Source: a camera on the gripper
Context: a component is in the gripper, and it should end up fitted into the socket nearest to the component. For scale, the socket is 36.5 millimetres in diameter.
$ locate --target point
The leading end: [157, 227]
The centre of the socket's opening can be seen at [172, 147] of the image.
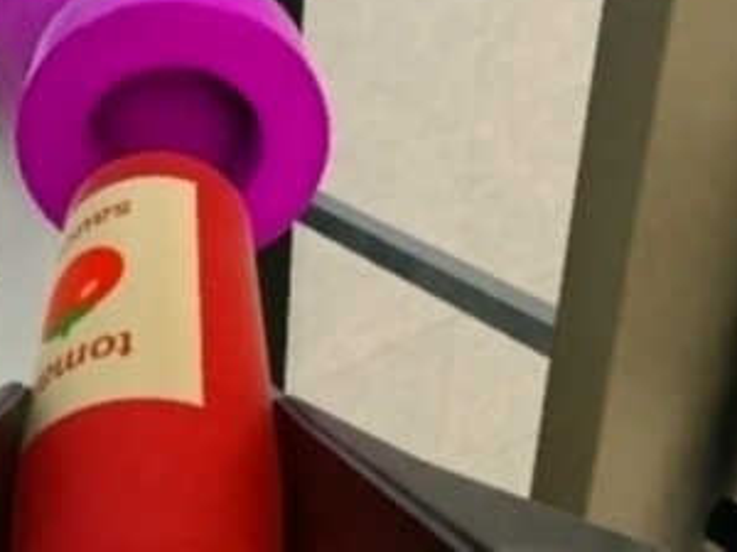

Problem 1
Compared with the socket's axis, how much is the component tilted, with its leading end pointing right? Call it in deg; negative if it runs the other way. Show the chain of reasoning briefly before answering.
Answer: Leading end at [157, 227]
50 mm back along its center line: [148, 471]
If it were straight, that would be at [156, 474]
The difference has a component of 7.8 px left
At about 8.44 px/mm, that's 7.8 / 8.44 = 0.9 mm
Its tail end leans asin(0.9 / 50) = 1° that way, so its leading end points right
Answer: 1
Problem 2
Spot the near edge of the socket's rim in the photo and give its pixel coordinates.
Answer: [172, 64]
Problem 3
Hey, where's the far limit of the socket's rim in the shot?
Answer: [173, 222]
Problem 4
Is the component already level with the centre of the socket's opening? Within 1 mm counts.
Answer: no
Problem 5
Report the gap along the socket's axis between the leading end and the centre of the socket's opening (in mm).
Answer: 30.0 mm
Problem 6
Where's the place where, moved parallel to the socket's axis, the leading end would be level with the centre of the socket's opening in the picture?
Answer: [158, 140]
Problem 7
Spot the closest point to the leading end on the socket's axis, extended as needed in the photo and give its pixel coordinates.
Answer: [174, 235]
